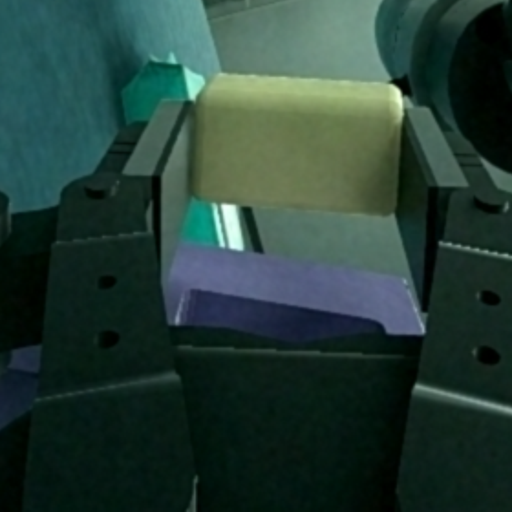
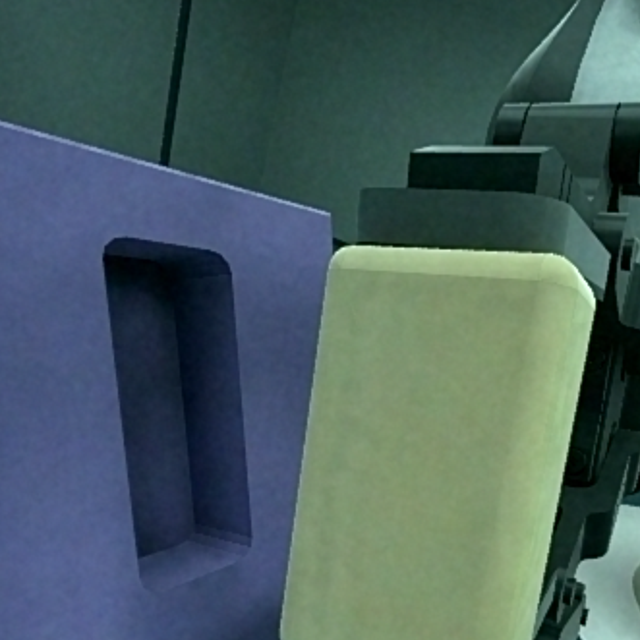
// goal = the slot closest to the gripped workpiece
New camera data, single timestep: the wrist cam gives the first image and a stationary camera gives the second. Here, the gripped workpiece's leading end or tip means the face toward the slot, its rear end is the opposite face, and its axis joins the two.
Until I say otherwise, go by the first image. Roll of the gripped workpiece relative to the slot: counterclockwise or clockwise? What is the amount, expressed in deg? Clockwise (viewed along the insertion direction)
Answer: clockwise, 6.8°

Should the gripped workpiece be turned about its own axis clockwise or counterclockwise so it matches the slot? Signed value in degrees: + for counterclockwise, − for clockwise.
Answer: 6.8

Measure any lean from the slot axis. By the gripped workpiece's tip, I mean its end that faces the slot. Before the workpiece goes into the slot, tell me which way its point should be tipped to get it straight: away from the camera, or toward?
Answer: Toward

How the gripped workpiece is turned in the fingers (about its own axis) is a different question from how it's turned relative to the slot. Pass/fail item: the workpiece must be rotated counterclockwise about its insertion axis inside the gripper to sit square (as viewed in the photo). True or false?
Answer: True

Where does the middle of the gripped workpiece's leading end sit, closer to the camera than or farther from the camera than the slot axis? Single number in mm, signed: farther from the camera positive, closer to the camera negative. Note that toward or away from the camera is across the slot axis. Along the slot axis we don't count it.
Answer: 0

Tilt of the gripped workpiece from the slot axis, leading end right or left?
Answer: right

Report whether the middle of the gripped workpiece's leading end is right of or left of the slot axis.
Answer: left

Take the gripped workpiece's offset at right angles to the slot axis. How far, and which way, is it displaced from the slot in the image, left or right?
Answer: 2 mm left

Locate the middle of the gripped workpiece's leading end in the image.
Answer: (294, 196)

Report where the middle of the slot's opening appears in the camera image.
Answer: (284, 324)

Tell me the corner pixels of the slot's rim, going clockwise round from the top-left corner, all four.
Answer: (184, 287), (383, 320), (396, 366), (173, 328)

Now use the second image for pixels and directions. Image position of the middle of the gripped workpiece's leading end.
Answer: (335, 451)

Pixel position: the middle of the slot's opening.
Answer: (188, 418)

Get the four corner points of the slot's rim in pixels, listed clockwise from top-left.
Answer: (99, 232), (230, 253), (253, 555), (142, 599)

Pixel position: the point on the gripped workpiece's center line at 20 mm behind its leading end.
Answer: (504, 493)

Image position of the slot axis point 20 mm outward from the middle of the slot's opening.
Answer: (291, 427)

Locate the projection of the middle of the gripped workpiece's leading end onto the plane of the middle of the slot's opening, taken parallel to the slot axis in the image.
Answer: (190, 434)

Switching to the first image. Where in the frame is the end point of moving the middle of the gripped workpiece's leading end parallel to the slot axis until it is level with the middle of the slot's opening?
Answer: (273, 322)

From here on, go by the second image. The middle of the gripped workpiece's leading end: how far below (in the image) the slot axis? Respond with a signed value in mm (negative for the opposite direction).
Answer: 2

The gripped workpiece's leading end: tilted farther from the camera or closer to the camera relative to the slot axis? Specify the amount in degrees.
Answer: closer, 10.0°

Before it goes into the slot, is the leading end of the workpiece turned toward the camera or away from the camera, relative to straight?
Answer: toward

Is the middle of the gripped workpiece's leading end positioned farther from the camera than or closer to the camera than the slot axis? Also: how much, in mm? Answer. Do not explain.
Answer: farther, 1 mm
